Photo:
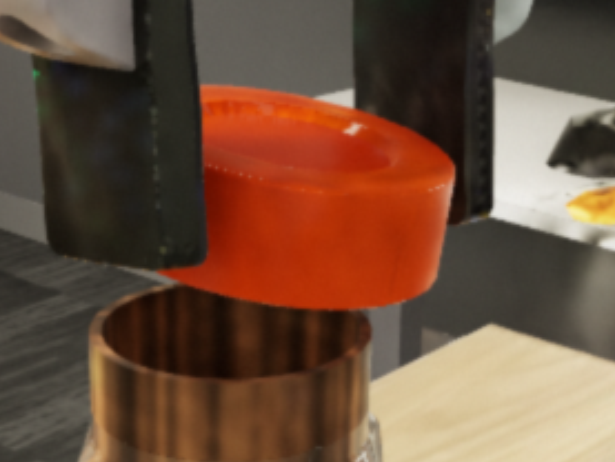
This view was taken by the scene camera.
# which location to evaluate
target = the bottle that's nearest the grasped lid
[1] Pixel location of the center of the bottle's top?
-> (231, 327)

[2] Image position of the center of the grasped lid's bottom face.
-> (271, 243)

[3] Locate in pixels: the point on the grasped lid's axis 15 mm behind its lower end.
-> (290, 135)

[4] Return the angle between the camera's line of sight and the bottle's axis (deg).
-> 68°

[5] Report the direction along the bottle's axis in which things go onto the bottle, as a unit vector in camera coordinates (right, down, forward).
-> [-0.07, 0.93, 0.35]

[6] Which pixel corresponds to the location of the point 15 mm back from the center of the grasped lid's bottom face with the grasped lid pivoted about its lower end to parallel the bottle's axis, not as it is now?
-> (272, 133)

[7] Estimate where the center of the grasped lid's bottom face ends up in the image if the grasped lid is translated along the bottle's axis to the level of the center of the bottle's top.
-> (270, 328)

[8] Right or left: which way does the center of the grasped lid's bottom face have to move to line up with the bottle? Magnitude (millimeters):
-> Left, 5.1 mm

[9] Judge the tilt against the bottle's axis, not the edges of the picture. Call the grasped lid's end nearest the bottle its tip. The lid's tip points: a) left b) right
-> a

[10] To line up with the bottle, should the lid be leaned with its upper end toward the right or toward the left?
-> Its upper end should be leaned toward the left.

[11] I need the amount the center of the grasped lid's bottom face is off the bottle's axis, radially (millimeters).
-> 5.1 mm
